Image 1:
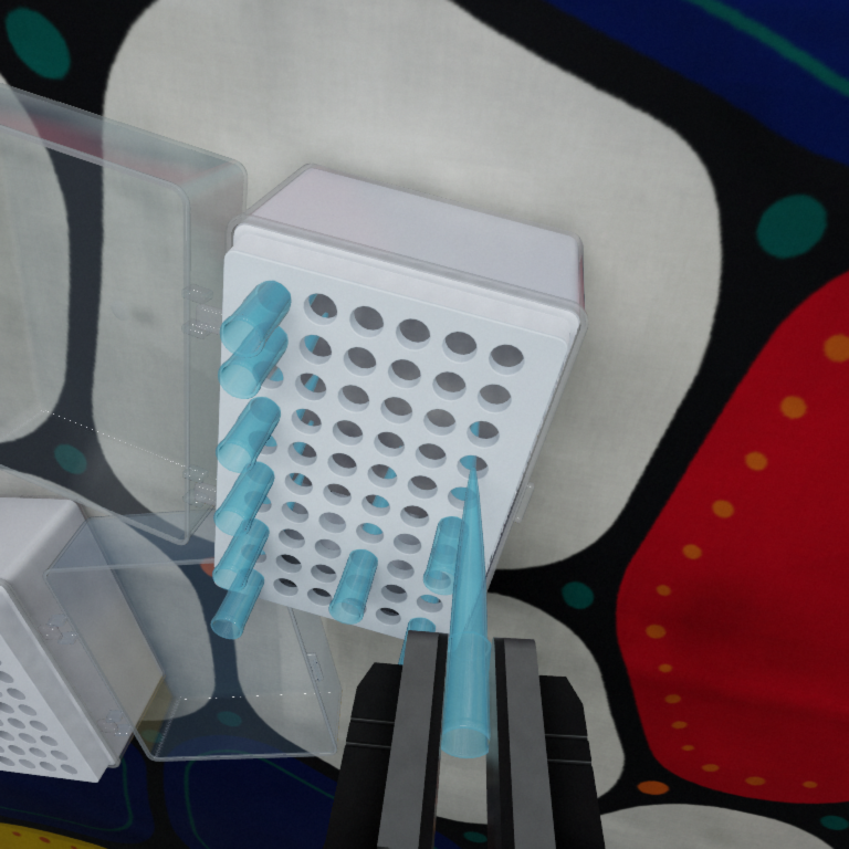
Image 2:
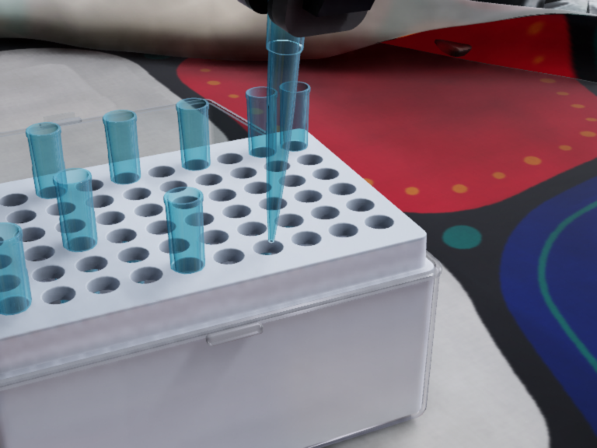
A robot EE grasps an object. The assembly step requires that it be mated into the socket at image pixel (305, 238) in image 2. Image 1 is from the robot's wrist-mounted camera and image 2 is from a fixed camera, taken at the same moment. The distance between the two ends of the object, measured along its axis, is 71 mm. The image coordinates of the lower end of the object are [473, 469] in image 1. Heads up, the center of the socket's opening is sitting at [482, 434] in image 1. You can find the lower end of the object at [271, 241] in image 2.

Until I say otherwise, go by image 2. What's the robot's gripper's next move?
Swing the object's tail end 4.0 degrees left and 4.9 degrees to the far side, pivoting on its leading end. Shift the object 8.7 mm right and 4.1 mm to the far side. Then slide it straight in.

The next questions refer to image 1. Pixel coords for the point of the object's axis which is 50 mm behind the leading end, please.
[468, 637]

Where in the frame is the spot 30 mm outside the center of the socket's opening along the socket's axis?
[465, 520]

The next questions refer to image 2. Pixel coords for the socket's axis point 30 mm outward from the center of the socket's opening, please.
[306, 129]

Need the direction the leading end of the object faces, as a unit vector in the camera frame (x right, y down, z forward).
[-0.07, 0.83, 0.55]

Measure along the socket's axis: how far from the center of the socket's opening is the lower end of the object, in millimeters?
1.6 mm

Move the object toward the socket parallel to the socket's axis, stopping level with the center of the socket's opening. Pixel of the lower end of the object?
[271, 246]

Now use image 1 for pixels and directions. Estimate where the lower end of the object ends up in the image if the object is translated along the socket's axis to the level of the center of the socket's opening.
[474, 465]

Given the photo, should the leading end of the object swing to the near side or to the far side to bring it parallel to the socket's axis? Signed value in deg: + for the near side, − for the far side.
1.2

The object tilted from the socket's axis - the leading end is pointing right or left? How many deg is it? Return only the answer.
left, 6.2 degrees

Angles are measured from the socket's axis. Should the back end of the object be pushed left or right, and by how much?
Left, 6.2°
